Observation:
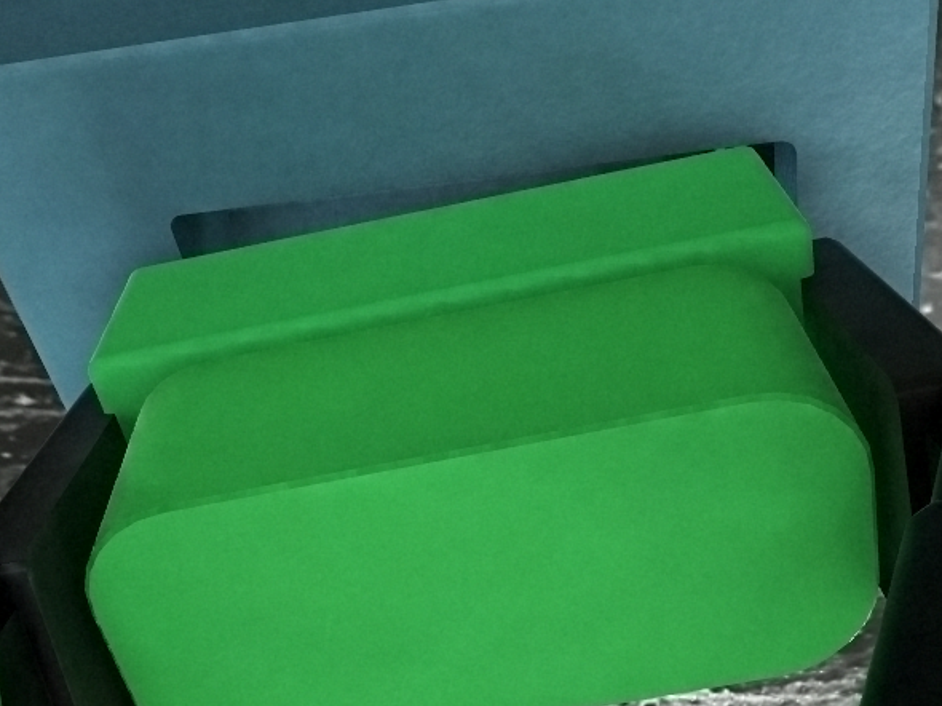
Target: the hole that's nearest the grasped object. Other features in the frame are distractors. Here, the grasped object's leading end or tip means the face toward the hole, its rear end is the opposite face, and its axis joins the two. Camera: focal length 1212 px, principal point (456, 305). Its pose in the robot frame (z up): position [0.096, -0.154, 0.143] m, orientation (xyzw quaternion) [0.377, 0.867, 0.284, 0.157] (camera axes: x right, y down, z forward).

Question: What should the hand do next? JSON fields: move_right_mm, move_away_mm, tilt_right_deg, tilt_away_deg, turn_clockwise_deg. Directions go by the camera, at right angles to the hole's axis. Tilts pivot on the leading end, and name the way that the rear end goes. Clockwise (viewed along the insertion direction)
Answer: {"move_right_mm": 2.9, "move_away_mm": 4.3, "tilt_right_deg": -5, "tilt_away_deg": 9, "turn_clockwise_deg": 1}
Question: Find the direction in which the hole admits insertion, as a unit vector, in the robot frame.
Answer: [0.00, 0.00, -1.00]
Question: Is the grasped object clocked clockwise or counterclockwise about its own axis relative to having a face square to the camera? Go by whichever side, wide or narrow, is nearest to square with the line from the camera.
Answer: counterclockwise
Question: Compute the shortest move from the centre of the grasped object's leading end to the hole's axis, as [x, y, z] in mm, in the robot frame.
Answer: [1.5, 4.9, 0.0]
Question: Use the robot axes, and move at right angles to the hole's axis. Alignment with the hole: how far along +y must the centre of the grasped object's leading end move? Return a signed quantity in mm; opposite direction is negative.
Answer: 4.9
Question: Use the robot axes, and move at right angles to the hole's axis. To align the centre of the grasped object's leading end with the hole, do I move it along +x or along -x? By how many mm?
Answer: 1.5 mm +x
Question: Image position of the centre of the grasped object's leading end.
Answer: (466, 340)
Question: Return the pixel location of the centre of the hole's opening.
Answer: (495, 310)
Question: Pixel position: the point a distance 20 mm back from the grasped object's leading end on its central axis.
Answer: (476, 454)
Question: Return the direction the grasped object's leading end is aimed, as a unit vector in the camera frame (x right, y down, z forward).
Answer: [-0.03, -0.48, 0.87]
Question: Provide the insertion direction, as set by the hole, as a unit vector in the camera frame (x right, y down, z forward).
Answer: [0.06, -0.61, 0.79]
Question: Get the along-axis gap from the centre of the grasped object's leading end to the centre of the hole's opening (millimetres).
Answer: 10.9
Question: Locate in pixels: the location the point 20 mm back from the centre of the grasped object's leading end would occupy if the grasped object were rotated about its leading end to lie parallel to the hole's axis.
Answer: (455, 480)
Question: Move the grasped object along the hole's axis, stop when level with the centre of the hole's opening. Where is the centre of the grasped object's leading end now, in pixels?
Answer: (472, 278)
